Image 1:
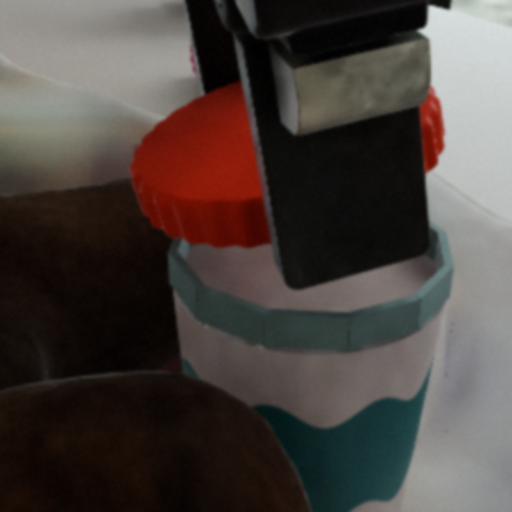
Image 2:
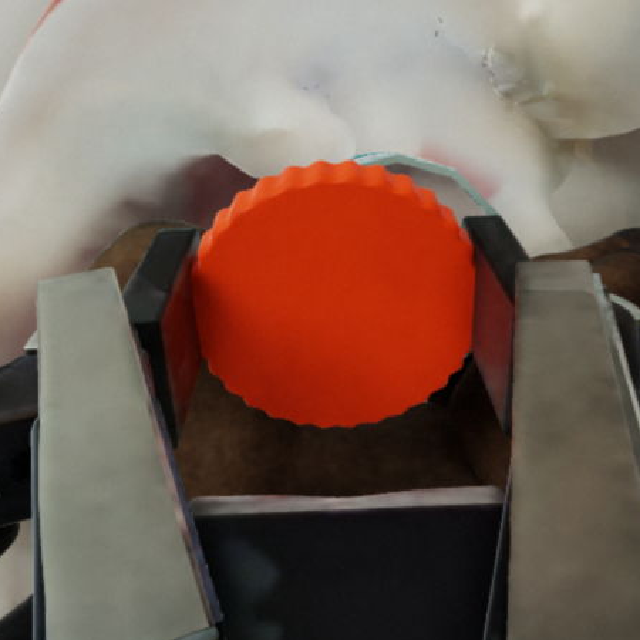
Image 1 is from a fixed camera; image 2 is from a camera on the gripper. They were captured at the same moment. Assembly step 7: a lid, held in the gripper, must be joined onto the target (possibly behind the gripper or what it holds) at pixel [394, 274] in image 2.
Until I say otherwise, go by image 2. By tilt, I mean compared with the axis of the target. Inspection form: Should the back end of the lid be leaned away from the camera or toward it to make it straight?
The back end should be leaned 14.9° toward the camera.
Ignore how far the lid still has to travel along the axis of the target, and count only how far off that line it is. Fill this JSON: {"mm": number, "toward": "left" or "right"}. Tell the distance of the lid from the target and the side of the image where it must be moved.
{"mm": 11.6, "toward": "right"}
